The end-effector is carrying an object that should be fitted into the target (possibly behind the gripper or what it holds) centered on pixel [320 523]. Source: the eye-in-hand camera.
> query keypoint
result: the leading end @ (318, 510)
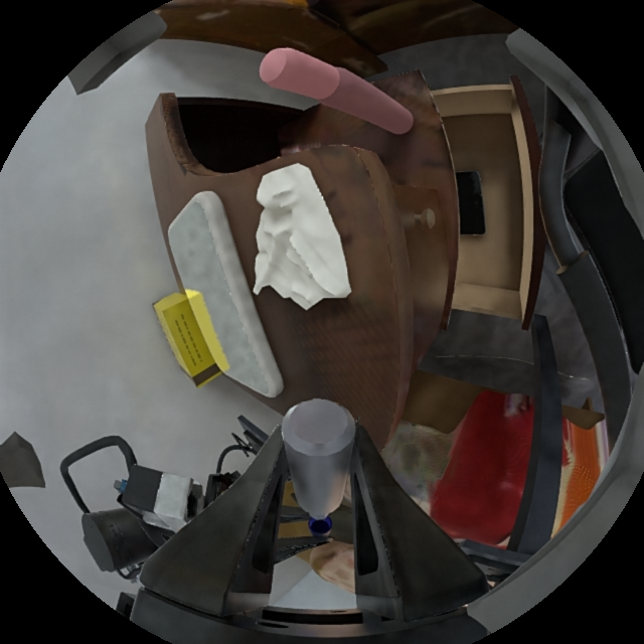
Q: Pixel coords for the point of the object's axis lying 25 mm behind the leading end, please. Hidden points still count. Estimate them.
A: (318, 498)

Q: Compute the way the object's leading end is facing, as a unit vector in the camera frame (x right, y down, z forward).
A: [0.00, 0.88, 0.47]

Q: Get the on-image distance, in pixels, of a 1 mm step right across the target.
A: 1.4

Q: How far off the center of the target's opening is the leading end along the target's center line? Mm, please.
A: Can't tell exactly from nearly end-on: roughly 10 to 31 mm. A look from the side would help.

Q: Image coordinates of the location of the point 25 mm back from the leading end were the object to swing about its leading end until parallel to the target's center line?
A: (319, 501)

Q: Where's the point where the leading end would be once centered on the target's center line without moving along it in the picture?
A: (320, 516)

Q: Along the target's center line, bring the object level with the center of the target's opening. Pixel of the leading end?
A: (318, 518)

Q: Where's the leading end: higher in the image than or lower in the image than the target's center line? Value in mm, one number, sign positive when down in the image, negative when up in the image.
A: -4.4

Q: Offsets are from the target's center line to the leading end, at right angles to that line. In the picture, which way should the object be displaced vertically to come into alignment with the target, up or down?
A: Down

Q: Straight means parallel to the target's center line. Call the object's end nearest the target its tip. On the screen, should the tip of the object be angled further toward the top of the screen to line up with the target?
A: Yes

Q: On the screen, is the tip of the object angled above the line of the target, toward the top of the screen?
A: No
